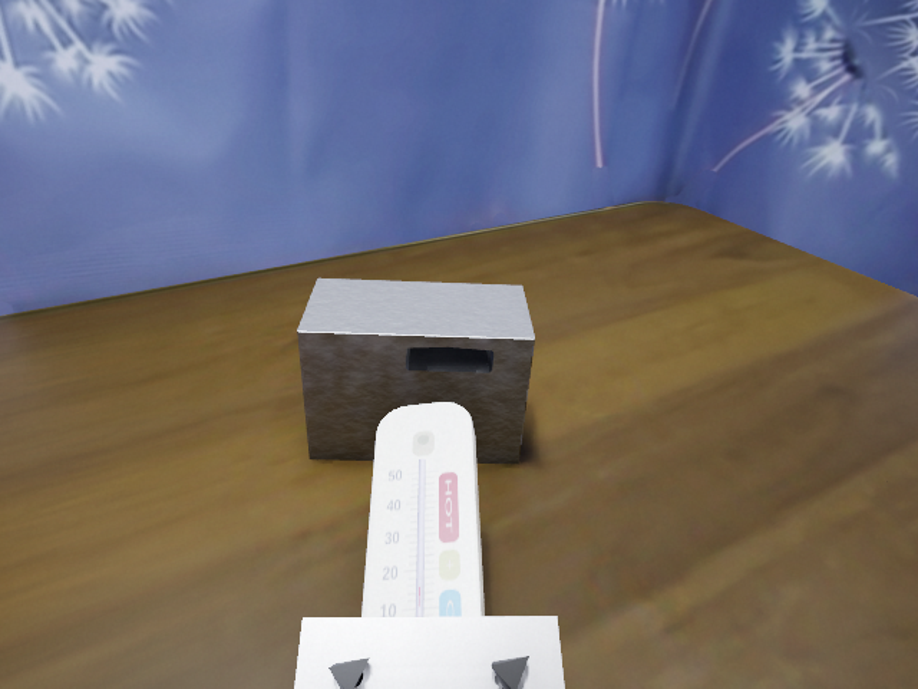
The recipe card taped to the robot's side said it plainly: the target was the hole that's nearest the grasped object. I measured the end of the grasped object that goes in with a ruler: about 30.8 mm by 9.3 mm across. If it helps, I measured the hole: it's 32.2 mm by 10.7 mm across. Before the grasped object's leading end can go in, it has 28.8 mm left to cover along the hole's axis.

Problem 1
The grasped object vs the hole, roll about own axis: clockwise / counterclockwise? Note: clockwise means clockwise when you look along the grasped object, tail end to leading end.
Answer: counterclockwise
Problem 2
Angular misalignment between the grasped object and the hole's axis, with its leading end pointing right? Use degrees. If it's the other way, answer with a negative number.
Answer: -1
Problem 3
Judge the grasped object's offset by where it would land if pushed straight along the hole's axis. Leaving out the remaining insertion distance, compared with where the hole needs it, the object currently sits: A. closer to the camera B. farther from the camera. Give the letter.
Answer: B
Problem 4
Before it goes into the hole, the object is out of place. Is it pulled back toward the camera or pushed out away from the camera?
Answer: Pushed out
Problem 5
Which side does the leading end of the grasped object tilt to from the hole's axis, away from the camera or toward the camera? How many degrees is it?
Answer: toward, 14 degrees
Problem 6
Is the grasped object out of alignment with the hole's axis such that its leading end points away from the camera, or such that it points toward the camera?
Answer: toward
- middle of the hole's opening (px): (449, 359)
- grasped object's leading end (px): (426, 410)
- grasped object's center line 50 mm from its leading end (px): (424, 554)
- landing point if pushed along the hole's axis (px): (428, 363)
